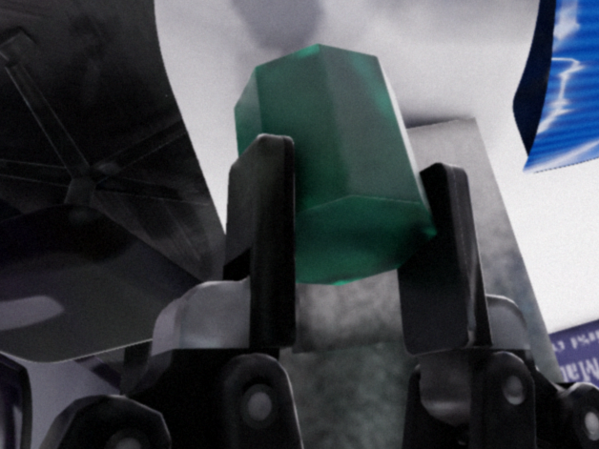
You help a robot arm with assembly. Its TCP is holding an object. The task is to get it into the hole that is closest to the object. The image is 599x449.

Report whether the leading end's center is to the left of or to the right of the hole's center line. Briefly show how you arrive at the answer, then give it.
Leading end at (354, 202), hole at (353, 268)
Gap along the axis ≈ 35.1 mm
Pushed straight in, it lands at (366, 257)
Its miss has a component of 15.7 px to the right
Scale that way ≈ 3.38 px/mm
Offset = 15.7 / 3.38 = 4.6 mm
Answer: right

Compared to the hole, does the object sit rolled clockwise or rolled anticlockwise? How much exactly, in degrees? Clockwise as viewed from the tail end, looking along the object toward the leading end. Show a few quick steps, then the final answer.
Across its leading end, its midline runs from (320, 213) to (388, 190)
Matched to the hole, that would run from (319, 211) to (389, 192)
So it's rolled about 3° anticlockwise
Answer: anticlockwise, 3 degrees

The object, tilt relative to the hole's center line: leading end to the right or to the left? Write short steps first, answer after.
Leading end at (354, 202)
30 mm back along its center line: (311, 142)
If it were straight, that would be at (338, 135)
The difference has a component of 28.8 px to the left
At about 4.72 px/mm, that's 28.8 / 4.72 = 6.1 mm
Its tail end leans asin(6.1 / 30) = 12° that way, so its leading end points to the right
Answer: right

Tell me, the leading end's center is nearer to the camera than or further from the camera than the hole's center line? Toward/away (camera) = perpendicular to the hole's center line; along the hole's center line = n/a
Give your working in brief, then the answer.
Leading end at (354, 202), hole at (353, 268)
Gap along the axis ≈ 35.1 mm
Pushed straight in, it lands at (366, 257)
Its miss has a component of 7.3 px further from the camera
Scale that way ≈ 3.22 px/mm
Offset = 7.3 / 3.22 = 2.3 mm
Answer: further

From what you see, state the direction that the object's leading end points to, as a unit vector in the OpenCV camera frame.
[0.33, 0.55, 0.77]

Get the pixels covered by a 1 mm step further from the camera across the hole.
3.2

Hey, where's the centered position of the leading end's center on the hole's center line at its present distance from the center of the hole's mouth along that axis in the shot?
(338, 214)
